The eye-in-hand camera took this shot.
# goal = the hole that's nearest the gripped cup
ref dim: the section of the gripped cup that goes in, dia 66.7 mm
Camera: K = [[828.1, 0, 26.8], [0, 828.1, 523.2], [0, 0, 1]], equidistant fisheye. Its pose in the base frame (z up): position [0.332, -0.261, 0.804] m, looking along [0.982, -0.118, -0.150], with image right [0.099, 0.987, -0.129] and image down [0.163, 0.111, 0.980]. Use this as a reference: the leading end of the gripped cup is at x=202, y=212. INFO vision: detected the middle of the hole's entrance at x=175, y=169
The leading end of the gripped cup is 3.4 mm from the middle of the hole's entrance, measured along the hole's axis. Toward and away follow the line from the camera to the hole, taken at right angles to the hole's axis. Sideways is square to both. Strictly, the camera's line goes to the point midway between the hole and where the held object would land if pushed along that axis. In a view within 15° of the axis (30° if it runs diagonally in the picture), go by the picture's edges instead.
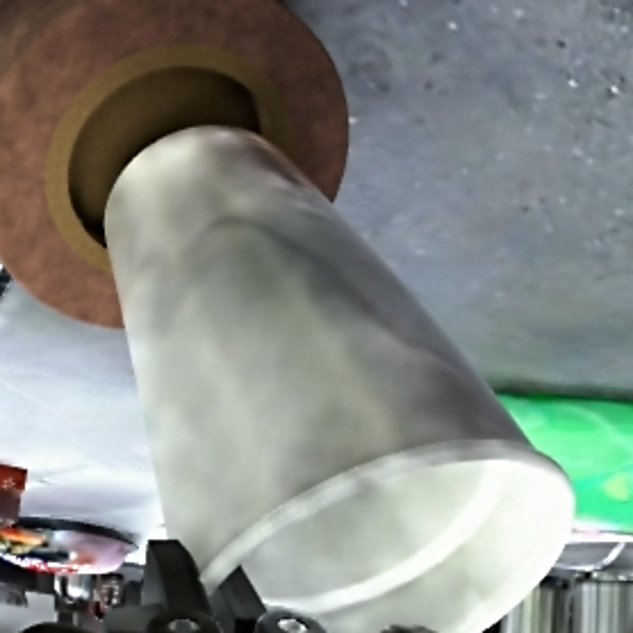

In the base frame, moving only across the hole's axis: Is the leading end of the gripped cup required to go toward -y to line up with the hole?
Yes
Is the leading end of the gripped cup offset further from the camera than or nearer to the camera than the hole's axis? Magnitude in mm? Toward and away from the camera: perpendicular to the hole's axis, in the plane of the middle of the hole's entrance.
Further, 16.9 mm
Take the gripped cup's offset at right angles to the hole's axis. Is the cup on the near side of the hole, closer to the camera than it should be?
No
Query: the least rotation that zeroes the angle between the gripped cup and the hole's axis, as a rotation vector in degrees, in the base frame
[-5, -3, -1]
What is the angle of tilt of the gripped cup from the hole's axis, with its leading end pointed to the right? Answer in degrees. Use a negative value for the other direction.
6
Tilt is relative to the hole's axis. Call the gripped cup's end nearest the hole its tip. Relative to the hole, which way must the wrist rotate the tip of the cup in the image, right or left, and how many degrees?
Left, 6 degrees
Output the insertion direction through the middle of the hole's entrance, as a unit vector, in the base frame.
[0.49, -0.36, -0.79]
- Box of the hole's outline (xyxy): [67, 66, 275, 262]
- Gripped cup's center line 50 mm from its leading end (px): x=251, y=305
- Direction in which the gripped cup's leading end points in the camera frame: [-0.13, -0.79, 0.61]
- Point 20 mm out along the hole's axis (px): x=199, y=197
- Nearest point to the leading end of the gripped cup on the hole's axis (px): x=179, y=173
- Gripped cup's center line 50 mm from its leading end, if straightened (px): x=267, y=294
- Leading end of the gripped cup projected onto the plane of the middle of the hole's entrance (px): x=198, y=207
